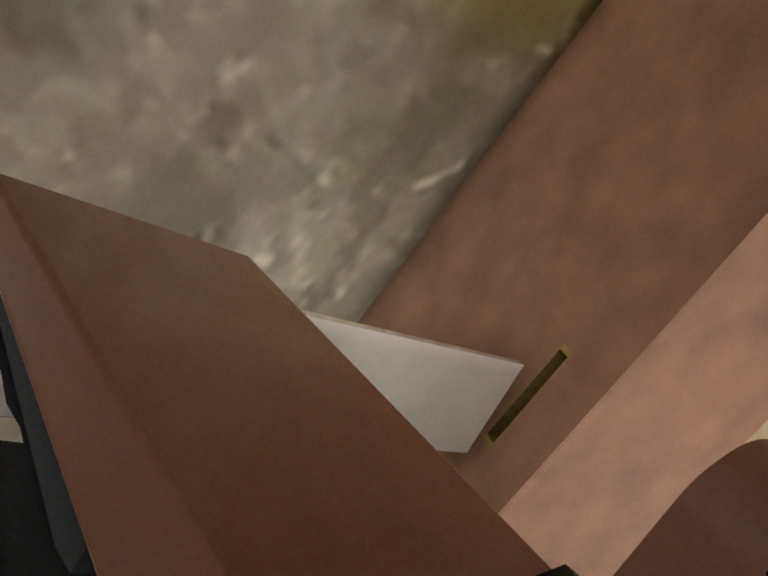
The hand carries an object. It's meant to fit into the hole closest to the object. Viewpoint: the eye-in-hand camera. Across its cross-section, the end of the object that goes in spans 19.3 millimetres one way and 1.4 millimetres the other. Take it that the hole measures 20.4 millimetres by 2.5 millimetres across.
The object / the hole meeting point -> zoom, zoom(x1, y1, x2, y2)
zoom(300, 150, 700, 550)
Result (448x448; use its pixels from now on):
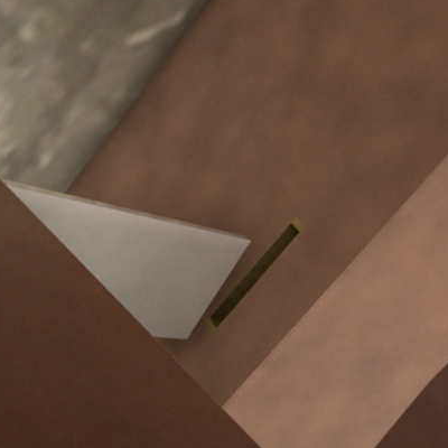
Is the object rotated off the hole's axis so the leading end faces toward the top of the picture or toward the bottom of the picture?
up
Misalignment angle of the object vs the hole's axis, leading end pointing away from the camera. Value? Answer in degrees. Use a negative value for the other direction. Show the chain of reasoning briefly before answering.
Leading end at [216, 288]
30 mm back along its center line: [85, 264]
If it were straight, that would be at [66, 224]
The difference has a component of 28.3 px nearer to the camera
At about 4.52 px/mm, that's 28.3 / 4.52 = 6.3 mm
Its rear end leans asin(6.3 / 30) = 12° that way, so its leading end points further from the camera
Answer: 12
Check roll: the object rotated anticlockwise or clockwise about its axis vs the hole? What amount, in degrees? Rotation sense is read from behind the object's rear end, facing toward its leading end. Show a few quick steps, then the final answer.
Across its leading end, its midline runs from [184, 336] to [249, 239]
Matched to the hole, that would run from [180, 332] to [253, 243]
So it's rolled about 6° anticlockwise
Answer: anticlockwise, 6°
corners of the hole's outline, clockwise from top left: [291, 222], [299, 232], [216, 328], [209, 317]
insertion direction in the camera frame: [0.74, 0.37, 0.57]
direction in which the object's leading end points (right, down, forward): [0.65, 0.21, 0.73]
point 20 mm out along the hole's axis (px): [164, 235]
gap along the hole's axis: 7.0 mm
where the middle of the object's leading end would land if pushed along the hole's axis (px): [246, 301]
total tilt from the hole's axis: 14°
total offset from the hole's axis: 4.1 mm
